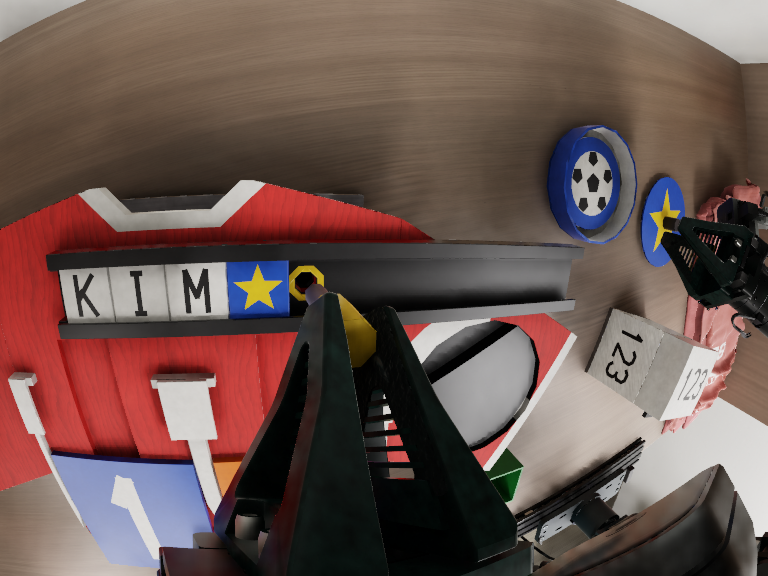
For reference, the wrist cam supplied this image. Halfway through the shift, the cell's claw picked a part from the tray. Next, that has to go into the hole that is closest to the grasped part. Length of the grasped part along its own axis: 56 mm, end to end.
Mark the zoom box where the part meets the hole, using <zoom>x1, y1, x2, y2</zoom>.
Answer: <zoom>260, 220, 360, 320</zoom>
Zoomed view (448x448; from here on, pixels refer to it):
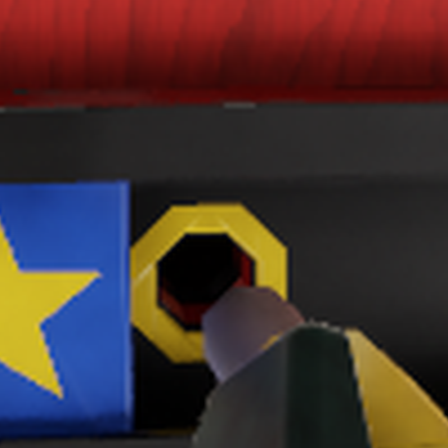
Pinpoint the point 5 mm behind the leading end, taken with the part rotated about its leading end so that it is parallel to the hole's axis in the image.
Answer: (251, 339)
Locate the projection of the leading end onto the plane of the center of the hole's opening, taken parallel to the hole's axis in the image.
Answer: (211, 250)
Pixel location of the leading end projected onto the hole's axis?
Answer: (238, 361)
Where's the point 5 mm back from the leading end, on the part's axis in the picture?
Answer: (254, 338)
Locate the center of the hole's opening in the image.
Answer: (206, 283)
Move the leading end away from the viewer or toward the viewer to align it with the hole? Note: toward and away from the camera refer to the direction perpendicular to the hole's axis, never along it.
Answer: away
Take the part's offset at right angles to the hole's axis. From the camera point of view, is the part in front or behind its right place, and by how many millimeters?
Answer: In front, 3.3 mm
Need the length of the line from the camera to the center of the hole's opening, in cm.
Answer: 19.0 cm
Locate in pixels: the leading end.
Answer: (244, 323)
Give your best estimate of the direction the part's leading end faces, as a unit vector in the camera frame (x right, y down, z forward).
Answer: [-0.36, -0.27, 0.89]
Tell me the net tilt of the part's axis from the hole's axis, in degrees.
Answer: 3°
